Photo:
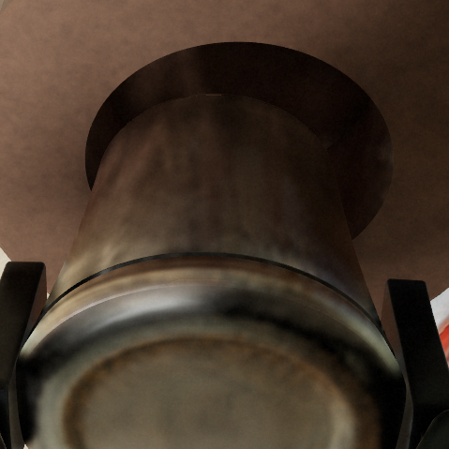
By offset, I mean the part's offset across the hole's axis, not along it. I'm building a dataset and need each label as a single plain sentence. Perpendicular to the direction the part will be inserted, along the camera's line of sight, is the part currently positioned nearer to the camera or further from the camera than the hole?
It is positioned further from the camera.
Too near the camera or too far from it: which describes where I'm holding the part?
Too far from it.
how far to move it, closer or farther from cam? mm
closer, 3.4 mm
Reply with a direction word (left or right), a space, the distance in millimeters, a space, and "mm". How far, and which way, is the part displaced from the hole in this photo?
left 4.3 mm
